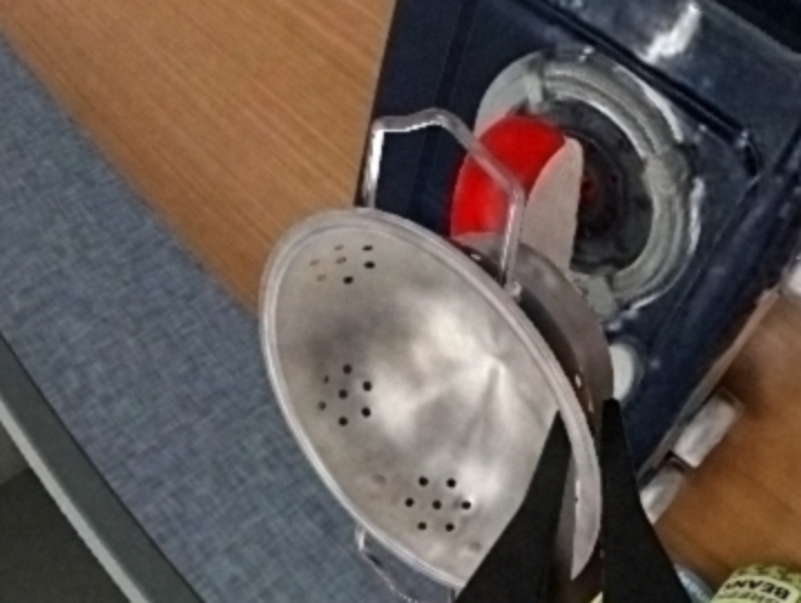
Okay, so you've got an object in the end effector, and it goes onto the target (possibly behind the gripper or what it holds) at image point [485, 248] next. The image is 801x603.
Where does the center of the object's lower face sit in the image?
(510, 346)
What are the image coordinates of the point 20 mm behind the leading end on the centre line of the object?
(458, 385)
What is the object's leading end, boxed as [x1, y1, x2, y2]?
[418, 231, 615, 451]
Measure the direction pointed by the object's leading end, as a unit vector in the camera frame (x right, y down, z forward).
[0.53, -0.47, 0.71]
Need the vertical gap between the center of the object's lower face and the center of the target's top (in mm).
23.6
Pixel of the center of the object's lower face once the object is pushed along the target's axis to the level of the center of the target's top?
(567, 306)
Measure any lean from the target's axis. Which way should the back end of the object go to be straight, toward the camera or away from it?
Away from the camera, by 4°.
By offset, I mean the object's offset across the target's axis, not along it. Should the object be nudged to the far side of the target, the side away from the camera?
Yes
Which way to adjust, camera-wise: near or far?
Far.
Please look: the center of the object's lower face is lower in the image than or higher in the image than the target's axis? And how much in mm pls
25.2 mm lower
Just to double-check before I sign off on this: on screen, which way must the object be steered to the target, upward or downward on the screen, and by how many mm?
Upward, 25.2 mm
